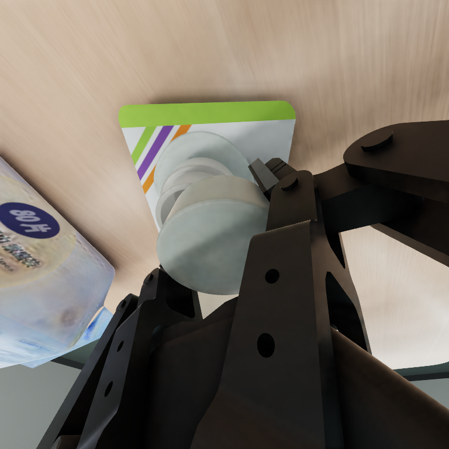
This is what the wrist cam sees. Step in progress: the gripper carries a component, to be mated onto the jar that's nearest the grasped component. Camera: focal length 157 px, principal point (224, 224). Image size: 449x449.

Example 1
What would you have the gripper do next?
Shift the component 0.0154 m left and 0.0040 m away from the camera. Then slide it straight on.

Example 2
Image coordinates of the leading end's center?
(224, 225)

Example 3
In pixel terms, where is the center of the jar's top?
(195, 221)

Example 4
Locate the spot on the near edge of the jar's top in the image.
(199, 183)

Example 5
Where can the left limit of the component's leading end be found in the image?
(171, 218)

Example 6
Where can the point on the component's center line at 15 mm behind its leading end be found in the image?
(224, 245)

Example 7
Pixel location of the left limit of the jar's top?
(154, 214)

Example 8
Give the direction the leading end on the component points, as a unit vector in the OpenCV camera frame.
[0.00, -0.58, 0.81]

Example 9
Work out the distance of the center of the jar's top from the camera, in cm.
8.9 cm

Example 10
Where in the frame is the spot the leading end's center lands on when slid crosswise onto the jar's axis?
(193, 227)

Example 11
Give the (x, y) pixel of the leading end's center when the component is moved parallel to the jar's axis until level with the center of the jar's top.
(224, 219)
